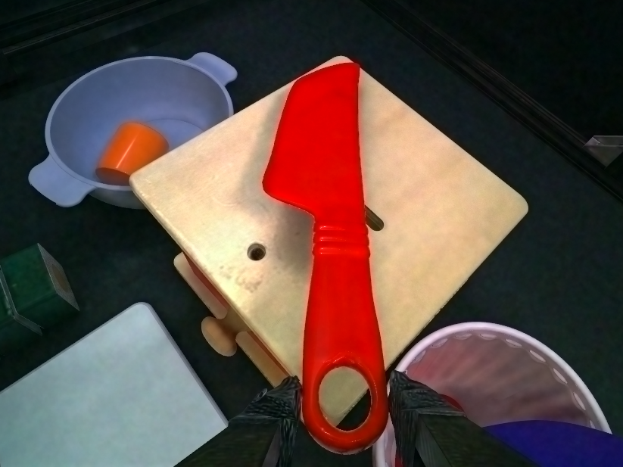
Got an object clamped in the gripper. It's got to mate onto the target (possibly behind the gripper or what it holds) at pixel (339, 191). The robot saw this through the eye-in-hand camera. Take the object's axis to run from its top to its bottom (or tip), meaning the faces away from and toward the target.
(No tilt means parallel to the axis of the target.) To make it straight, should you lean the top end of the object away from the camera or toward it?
toward
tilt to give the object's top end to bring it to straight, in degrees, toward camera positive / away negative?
+11°
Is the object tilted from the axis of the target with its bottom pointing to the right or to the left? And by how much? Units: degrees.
Right, 2°
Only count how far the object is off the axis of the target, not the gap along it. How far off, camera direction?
18.9 mm too close to the camera.
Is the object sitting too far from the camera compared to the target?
No
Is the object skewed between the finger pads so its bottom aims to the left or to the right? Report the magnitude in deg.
Left, 3°
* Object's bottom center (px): (341, 189)
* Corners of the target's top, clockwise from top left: (121, 177), (341, 51), (535, 204), (336, 428)
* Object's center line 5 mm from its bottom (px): (342, 181)
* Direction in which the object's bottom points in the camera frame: [-0.13, 0.71, 0.70]
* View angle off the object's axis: 44°
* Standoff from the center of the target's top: 31.5 mm
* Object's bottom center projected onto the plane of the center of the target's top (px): (334, 223)
